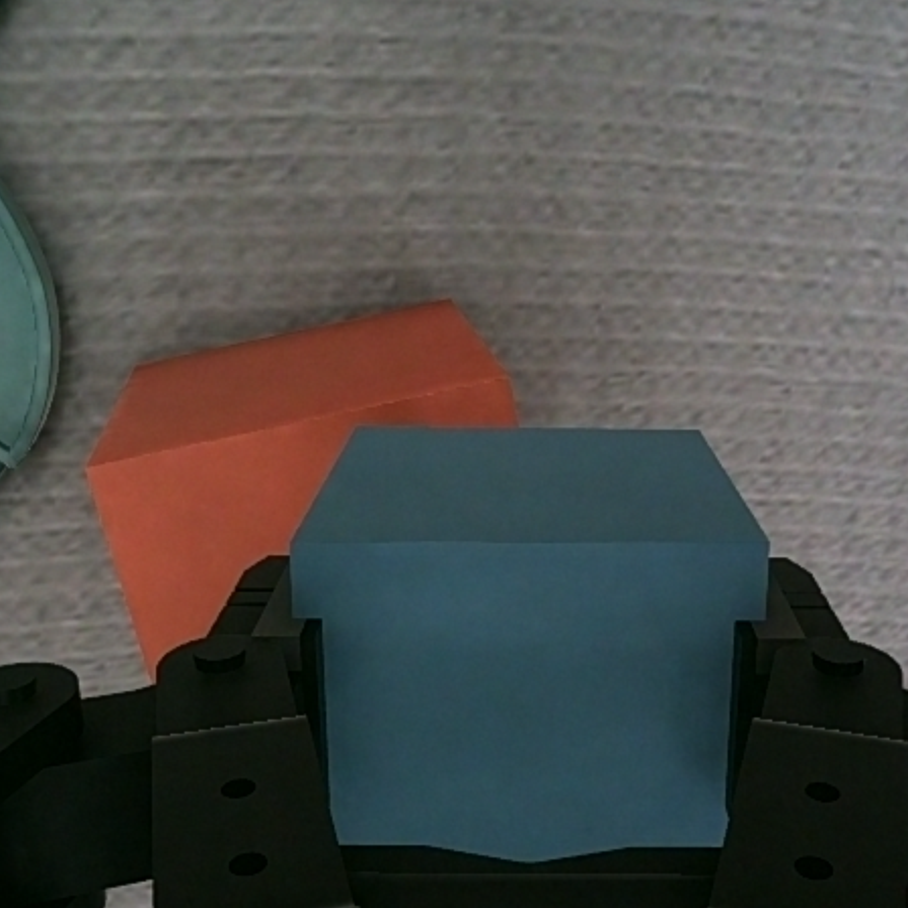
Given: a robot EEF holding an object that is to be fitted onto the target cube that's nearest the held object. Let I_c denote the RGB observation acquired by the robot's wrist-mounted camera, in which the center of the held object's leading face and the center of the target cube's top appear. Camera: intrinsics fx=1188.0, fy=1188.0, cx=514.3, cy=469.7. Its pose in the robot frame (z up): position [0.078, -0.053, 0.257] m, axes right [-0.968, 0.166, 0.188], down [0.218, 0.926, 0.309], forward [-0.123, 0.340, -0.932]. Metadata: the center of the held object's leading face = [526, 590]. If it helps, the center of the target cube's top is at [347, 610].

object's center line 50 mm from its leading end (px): [527, 754]
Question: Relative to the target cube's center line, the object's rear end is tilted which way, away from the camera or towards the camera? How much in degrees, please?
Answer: towards, 6°
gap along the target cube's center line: 27.2 mm
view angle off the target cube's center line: 25°
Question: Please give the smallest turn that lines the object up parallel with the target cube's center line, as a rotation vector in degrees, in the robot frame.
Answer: [-5, -11, 0]
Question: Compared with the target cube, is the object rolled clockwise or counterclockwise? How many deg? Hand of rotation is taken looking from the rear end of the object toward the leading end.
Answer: clockwise, 10°
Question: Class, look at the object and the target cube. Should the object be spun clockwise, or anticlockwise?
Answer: anticlockwise
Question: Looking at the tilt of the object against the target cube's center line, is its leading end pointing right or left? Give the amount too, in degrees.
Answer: right, 10°
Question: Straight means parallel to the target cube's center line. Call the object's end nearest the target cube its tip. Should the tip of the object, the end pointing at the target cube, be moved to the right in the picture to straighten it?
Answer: No
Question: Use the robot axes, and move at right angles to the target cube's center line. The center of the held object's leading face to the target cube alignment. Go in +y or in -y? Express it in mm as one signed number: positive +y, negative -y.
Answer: 9.0
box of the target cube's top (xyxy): [81, 374, 574, 828]
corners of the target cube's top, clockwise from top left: [81, 467], [511, 374], [574, 731], [194, 828]
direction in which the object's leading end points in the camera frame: [0.01, -0.26, 0.96]
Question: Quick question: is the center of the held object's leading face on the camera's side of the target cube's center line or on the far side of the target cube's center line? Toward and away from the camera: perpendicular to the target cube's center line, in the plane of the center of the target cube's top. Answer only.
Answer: camera's side
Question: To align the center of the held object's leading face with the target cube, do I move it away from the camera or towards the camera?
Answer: away
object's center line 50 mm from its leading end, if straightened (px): [615, 771]
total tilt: 12°
